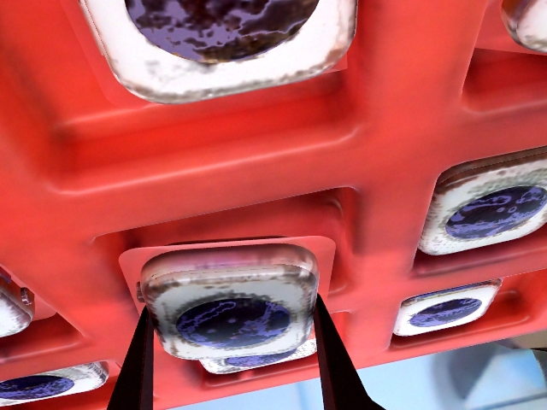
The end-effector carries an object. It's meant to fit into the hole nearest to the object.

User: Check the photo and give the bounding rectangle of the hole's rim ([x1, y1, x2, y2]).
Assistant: [78, 182, 365, 331]
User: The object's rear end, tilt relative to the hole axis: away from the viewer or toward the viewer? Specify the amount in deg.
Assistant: 6° toward
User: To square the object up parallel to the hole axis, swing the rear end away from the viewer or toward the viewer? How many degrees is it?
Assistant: 6° away
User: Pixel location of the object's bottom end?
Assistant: [232, 285]
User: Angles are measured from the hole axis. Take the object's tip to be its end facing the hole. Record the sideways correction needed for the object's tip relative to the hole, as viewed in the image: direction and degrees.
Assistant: Left, 6°
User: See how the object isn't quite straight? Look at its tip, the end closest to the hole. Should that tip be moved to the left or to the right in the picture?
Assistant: Left
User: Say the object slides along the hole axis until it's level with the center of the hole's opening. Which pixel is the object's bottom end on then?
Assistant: [229, 271]
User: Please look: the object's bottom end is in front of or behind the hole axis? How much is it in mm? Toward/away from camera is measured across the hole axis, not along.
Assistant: 0.2 mm behind
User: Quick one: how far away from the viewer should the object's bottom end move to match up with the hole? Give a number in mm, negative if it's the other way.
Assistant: -0.2
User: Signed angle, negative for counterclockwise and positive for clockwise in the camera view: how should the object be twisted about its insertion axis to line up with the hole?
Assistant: -6°
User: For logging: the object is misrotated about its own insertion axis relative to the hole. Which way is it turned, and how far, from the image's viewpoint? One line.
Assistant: clockwise 6 degrees
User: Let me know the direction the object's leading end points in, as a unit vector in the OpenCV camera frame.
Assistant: [-0.09, -0.81, 0.59]
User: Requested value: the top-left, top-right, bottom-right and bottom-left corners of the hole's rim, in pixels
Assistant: [78, 241], [365, 182], [353, 288], [151, 331]
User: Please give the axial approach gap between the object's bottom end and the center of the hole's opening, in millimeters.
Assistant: 3.8
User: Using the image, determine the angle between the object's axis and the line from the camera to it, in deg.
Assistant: 61
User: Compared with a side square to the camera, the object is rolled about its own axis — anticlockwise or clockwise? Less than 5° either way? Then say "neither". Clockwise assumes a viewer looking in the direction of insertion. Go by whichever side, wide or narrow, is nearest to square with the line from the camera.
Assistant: neither
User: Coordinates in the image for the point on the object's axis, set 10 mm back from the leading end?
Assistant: [234, 324]
